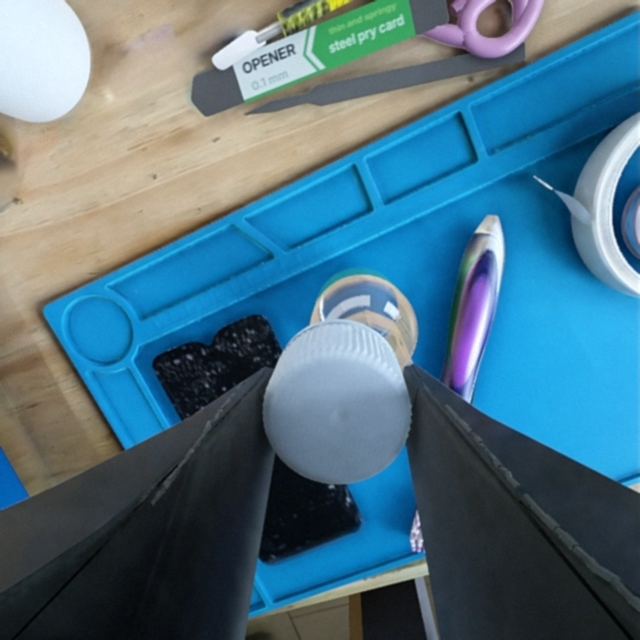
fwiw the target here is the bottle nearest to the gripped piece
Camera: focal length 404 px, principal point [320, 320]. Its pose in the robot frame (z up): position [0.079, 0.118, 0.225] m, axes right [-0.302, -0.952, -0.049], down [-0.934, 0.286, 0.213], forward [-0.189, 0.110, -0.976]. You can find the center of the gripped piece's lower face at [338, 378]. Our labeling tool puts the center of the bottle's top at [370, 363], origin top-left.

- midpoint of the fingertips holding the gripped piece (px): [337, 360]
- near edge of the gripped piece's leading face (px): [330, 319]
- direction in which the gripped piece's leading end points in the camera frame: [0.06, -0.24, 0.97]
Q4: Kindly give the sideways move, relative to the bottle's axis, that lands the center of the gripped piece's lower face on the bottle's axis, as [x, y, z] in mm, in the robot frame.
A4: [-6.3, -8.5, 0.0]
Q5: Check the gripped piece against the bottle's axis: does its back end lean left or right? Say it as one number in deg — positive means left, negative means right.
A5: +1.1
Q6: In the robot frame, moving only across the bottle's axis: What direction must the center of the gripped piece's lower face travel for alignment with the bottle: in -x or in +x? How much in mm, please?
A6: -x, 6.3 mm
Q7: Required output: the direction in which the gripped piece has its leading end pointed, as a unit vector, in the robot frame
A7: [0.02, -0.02, -1.00]
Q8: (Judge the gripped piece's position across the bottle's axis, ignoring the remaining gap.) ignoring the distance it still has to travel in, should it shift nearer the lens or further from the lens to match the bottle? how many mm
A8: further from the lens, 4.7 mm
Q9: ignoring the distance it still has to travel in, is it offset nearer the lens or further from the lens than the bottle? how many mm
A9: nearer the lens, 4.7 mm
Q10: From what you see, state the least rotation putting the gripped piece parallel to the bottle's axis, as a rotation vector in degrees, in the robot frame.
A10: [1, 1, 0]
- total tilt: 1.7°
